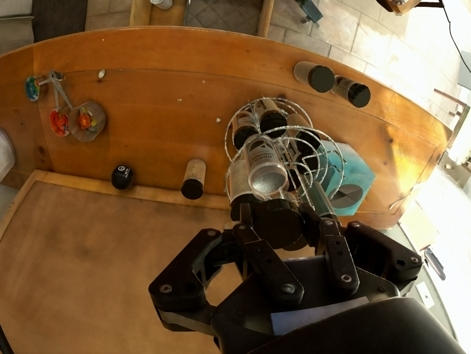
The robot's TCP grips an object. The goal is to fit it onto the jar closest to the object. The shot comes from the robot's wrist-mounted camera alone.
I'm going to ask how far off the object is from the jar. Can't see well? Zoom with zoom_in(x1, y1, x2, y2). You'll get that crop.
zoom_in(190, 130, 330, 270)
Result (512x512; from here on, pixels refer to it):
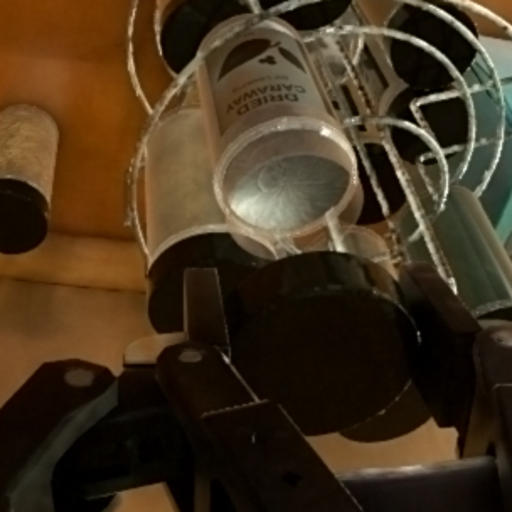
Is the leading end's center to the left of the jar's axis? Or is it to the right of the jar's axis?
Left
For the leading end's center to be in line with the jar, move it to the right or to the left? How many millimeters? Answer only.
Right, 4 mm
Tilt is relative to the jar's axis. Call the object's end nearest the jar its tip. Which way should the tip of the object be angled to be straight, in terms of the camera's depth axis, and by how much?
Toward the camera, 7.9°
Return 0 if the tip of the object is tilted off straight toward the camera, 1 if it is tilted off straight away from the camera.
1
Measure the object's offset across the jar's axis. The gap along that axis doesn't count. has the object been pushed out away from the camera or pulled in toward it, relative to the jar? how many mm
pulled in toward the camera, 11 mm
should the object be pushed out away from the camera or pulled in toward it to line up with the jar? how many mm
pushed out away from the camera, 11 mm
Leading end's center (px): [311, 331]
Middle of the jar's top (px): [295, 209]
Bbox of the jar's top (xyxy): [225, 152, 363, 260]
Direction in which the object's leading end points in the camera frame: [-0.01, -0.48, 0.88]
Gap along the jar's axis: 53 mm
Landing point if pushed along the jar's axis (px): [274, 184]
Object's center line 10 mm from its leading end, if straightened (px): [319, 365]
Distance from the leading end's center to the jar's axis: 12 mm
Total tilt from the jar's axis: 7.9°
